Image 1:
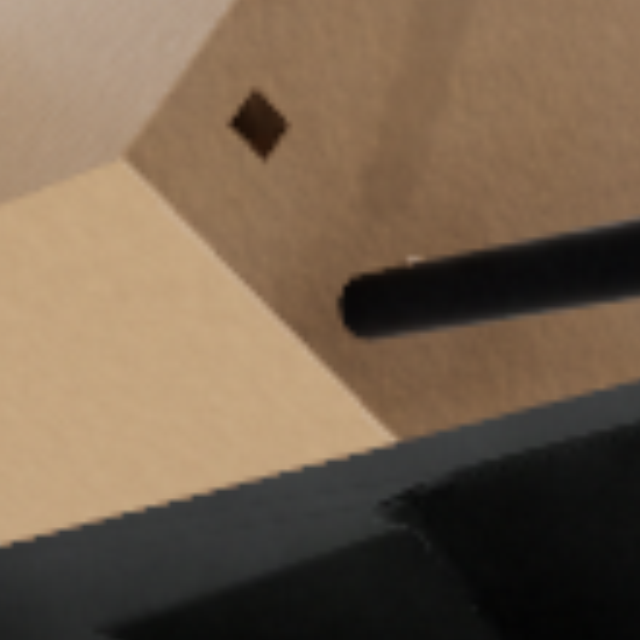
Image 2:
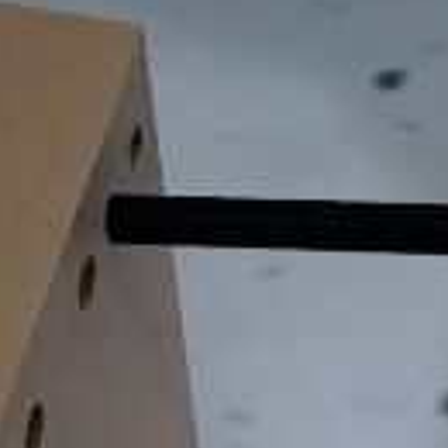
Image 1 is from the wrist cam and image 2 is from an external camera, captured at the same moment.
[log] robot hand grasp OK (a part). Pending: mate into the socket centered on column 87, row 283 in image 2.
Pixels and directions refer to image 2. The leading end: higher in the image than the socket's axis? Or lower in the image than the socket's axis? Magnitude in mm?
higher, 6.5 mm

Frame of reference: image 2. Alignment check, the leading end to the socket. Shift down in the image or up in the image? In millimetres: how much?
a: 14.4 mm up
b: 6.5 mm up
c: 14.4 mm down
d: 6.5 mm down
d

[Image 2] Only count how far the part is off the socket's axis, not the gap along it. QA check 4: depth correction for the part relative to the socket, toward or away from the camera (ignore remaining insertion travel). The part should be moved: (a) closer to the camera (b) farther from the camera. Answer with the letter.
b

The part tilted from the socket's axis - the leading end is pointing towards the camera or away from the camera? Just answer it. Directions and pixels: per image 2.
away

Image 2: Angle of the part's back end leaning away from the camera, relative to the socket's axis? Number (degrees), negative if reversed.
-5

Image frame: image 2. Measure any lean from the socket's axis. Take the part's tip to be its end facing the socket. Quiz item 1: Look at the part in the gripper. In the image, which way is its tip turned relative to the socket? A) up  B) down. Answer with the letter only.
B

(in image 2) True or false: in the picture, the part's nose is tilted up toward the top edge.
False

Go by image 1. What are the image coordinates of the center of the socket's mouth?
[420, 296]

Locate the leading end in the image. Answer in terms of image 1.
[368, 307]

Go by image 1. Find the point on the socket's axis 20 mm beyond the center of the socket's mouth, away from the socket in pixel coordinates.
[612, 244]

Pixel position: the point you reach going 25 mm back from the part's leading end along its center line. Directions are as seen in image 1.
[576, 269]

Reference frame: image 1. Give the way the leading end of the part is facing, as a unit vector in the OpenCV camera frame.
[-0.47, 0.08, 0.88]

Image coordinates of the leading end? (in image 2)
[113, 219]

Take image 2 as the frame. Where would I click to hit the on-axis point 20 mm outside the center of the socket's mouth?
[287, 318]

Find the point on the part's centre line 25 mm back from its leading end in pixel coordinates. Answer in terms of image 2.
[367, 227]

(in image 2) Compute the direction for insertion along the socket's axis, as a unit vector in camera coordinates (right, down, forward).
[-0.98, -0.18, 0.11]

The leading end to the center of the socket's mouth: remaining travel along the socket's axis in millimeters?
2.1 mm

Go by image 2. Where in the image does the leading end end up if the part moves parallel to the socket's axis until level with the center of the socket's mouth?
[92, 215]

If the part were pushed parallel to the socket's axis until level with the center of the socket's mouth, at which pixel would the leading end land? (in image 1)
[350, 312]
